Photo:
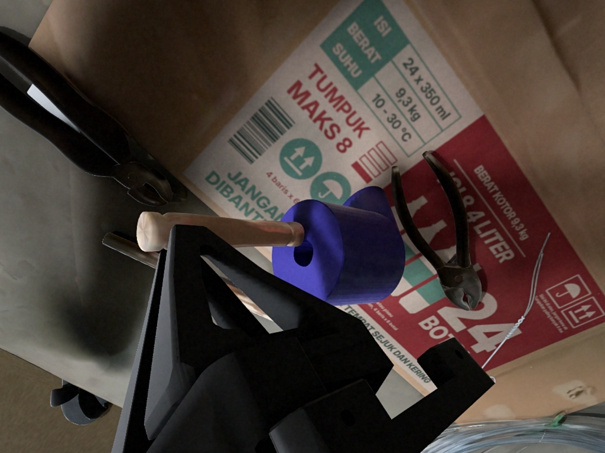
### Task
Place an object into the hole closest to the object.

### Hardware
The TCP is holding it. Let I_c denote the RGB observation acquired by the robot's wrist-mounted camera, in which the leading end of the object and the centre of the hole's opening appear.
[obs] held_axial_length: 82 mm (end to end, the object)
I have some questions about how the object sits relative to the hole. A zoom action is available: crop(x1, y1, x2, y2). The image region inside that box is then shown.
crop(190, 170, 330, 310)
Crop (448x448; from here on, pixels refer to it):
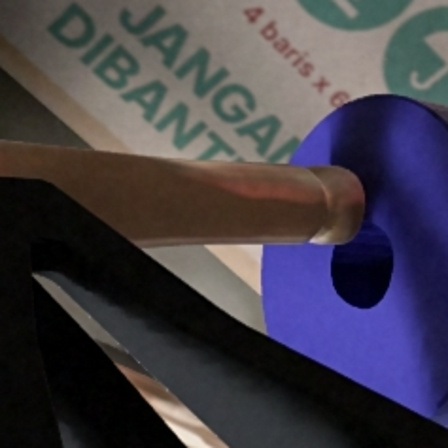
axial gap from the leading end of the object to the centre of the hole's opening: 2.2 mm
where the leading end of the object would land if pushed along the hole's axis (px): (346, 206)
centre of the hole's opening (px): (361, 264)
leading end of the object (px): (337, 204)
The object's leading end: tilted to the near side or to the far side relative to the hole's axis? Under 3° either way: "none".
far side
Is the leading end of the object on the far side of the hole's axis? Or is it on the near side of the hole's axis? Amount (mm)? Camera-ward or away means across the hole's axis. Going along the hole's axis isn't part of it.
far side, 5.3 mm
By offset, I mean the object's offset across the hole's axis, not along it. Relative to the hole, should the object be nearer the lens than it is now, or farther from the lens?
Nearer
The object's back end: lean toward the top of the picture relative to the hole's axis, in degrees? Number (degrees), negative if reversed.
-4
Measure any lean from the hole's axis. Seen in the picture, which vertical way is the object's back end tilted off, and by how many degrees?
Down, 4°
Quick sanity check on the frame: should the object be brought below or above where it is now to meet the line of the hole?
Below
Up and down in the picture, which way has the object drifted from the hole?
Up
